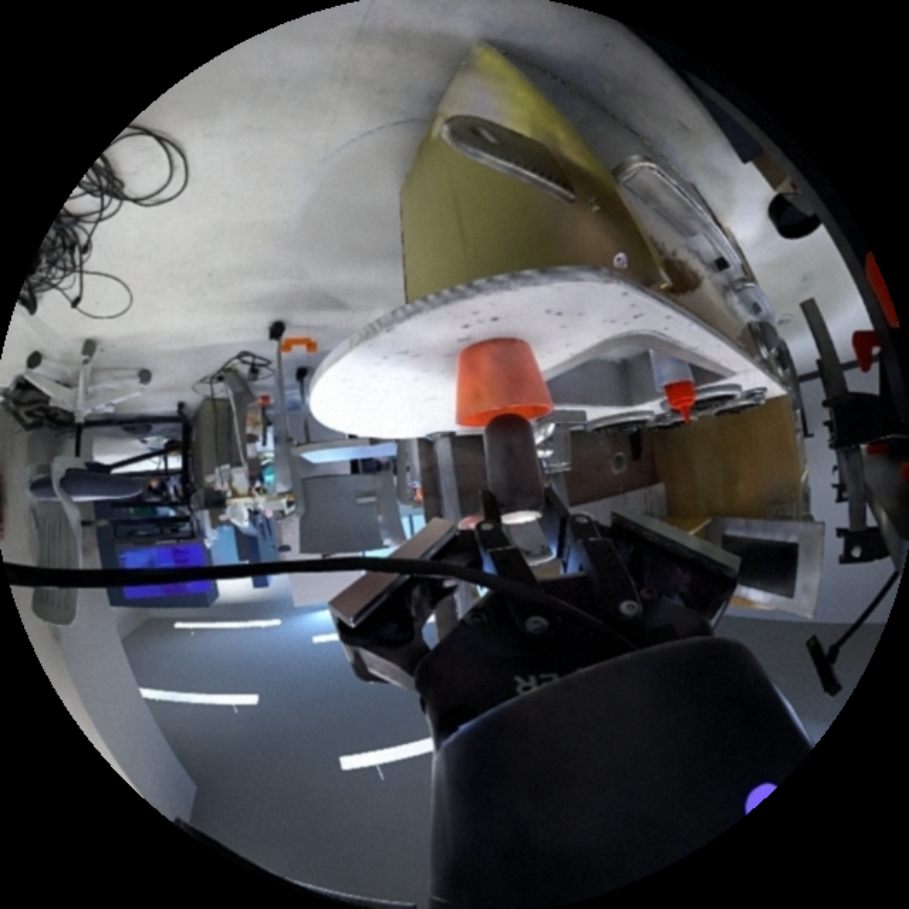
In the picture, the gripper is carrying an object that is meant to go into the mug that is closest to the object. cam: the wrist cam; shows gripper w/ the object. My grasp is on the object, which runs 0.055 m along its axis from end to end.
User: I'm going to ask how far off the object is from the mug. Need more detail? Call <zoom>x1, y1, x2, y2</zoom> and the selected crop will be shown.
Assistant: <zoom>440, 350, 600, 510</zoom>
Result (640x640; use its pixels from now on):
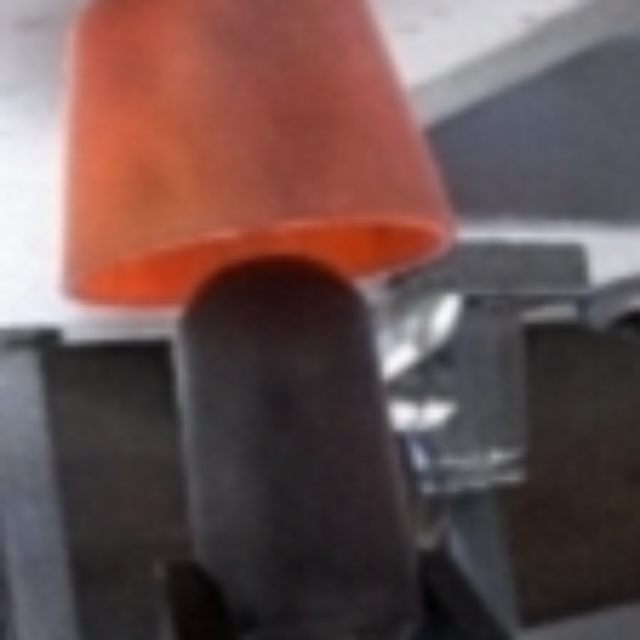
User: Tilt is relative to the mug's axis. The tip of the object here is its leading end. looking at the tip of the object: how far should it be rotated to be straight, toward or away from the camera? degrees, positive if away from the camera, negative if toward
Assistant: -22°
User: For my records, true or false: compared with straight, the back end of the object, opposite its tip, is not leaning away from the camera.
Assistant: True
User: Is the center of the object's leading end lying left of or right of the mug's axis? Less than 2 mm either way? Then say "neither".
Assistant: neither
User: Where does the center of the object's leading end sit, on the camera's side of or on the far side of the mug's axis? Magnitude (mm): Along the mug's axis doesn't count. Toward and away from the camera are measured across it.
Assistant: Hard to tell from this view: probably between 16.0 mm to the camera's side and 3.0 mm to the far side. I'd look again from closer, or from another side.
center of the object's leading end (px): (268, 301)
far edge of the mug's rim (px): (264, 299)
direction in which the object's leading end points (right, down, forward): [-0.05, -0.89, 0.46]
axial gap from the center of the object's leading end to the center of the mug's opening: 4.6 mm
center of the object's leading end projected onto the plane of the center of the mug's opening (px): (264, 270)
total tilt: 22°
